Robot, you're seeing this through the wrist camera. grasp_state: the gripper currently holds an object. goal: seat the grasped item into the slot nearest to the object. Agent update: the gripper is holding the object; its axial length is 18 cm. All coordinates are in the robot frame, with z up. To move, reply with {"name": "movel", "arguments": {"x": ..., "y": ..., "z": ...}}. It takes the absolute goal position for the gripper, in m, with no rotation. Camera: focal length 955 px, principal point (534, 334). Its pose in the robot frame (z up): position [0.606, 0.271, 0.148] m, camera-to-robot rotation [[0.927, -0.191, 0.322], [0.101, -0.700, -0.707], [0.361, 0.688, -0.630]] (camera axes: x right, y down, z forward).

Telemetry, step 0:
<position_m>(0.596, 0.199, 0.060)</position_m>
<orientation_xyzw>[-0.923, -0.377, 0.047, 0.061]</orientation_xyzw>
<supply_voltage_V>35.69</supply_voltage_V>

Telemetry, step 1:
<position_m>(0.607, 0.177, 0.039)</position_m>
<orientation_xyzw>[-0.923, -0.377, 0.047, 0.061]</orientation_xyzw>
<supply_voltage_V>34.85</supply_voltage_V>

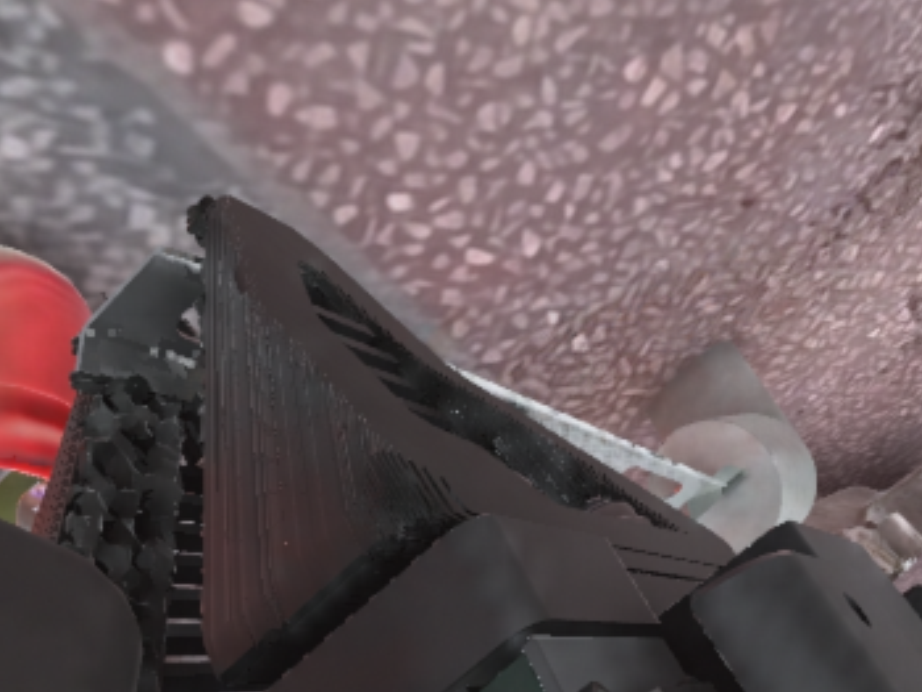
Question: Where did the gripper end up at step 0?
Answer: (0.596, 0.199, 0.060)

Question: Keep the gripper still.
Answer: {"name": "movel", "arguments": {"x": 0.607, "y": 0.177, "z": 0.039}}

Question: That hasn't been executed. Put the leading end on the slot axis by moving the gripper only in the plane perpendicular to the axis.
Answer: {"name": "movel", "arguments": {"x": 0.610, "y": 0.181, "z": 0.039}}
